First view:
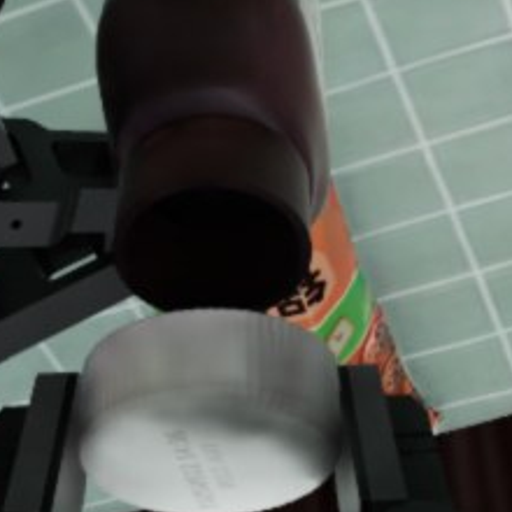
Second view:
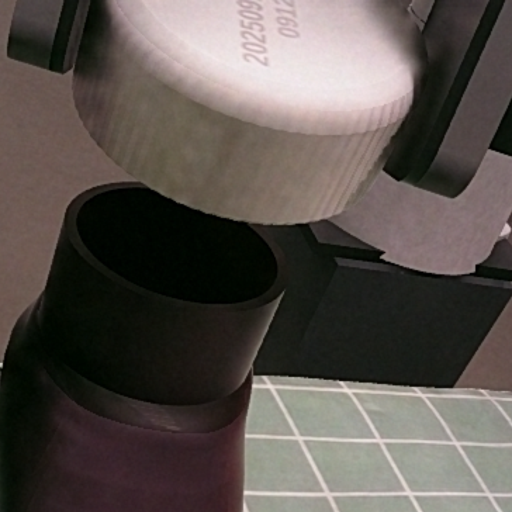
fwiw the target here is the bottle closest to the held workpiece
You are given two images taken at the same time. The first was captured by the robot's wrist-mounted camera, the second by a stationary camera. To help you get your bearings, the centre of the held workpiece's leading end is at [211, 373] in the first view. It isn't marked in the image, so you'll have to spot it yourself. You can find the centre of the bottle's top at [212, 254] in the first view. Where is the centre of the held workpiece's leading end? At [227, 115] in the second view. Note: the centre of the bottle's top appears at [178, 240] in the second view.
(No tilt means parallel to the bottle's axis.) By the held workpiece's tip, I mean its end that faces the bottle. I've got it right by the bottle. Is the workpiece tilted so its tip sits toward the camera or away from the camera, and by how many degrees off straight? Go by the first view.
Tip toward the camera, 12°

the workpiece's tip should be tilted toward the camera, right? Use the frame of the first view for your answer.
no

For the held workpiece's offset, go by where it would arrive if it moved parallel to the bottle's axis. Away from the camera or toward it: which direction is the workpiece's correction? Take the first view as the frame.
Toward the camera.

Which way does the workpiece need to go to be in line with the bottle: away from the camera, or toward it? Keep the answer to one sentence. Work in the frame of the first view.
It needs to go toward the camera.
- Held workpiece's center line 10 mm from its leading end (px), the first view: [211, 430]
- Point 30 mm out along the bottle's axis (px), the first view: [209, 390]
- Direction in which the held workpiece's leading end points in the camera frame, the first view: [-0.04, -0.76, 0.65]
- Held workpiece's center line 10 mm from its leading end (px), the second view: [253, 47]
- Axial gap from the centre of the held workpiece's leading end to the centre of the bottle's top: 0.022 m
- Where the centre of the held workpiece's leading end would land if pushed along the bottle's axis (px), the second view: [176, 258]
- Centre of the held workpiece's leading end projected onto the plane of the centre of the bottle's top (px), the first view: [213, 275]
